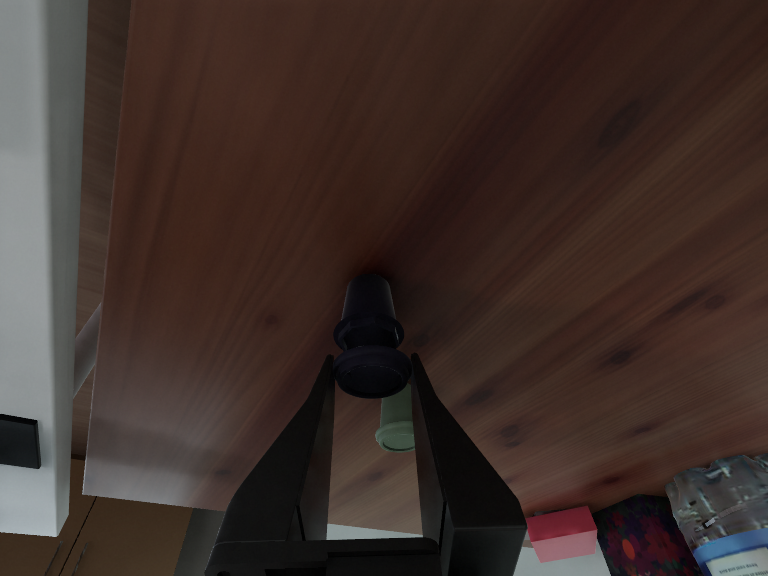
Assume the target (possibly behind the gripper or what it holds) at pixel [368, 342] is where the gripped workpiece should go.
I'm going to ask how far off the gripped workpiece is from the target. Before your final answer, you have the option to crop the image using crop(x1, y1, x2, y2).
crop(300, 270, 430, 400)
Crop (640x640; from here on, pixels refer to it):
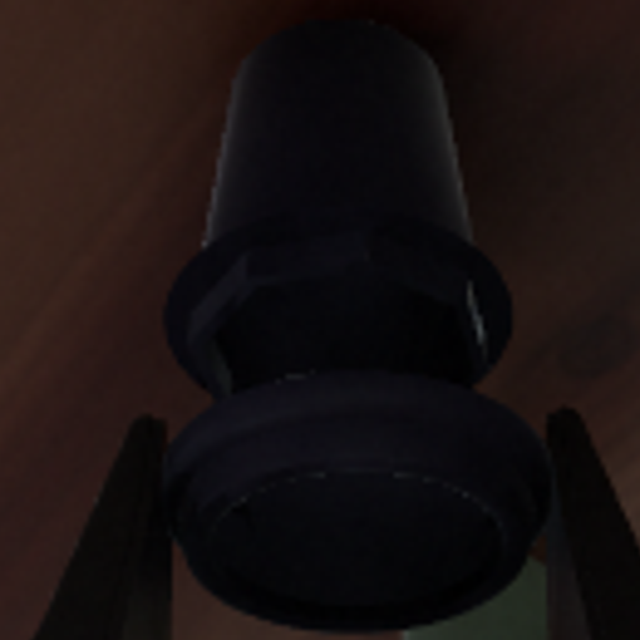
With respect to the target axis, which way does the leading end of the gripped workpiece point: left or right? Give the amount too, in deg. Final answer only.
Right, 1°
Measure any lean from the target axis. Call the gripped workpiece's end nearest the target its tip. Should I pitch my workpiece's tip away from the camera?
Yes.
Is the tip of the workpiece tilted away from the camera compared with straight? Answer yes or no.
no
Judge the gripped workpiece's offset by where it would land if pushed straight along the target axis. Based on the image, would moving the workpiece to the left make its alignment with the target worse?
No
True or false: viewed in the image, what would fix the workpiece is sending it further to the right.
False
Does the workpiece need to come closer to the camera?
No.
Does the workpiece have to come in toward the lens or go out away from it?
out
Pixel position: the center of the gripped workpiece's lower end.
x=357, y=482
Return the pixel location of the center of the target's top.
x=338, y=359
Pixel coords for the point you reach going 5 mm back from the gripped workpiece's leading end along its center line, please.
x=357, y=531
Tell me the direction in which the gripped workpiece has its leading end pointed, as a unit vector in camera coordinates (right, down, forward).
[-0.02, -0.73, 0.69]
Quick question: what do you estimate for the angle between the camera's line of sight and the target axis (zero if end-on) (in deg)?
52°
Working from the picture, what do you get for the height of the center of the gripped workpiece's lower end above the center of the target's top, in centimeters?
1.83 cm
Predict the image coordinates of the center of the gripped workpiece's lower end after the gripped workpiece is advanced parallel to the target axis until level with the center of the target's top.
x=354, y=326
